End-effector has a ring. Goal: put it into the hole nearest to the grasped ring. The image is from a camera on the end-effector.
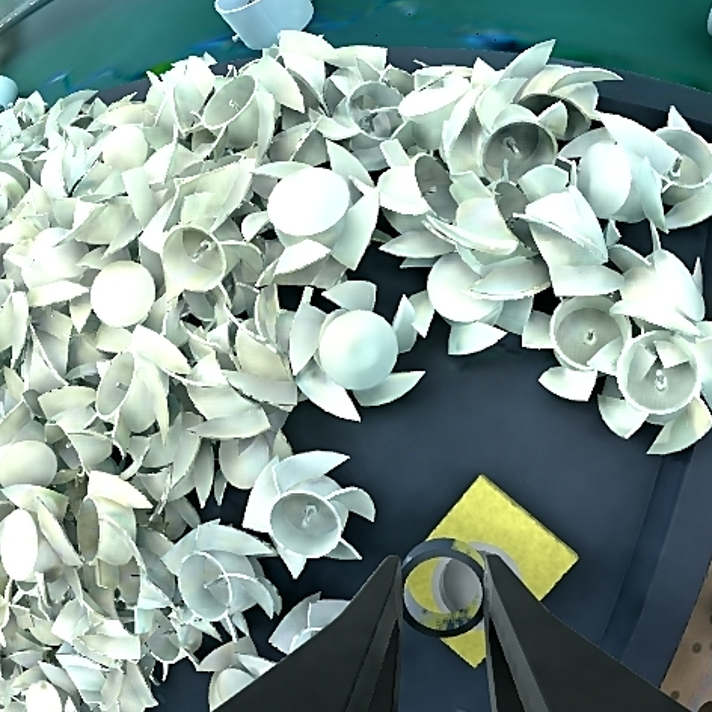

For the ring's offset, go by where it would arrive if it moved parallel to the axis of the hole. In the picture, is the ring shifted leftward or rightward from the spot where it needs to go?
It's shifted leftward.
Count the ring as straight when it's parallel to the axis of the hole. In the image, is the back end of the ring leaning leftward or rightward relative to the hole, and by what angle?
Rightward, 10°
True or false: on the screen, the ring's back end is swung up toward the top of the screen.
False
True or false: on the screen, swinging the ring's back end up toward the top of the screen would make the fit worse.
False
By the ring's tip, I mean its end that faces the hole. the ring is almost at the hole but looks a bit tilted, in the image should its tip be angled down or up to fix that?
its tip should be angled down.
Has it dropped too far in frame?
No
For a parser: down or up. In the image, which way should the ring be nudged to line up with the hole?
down
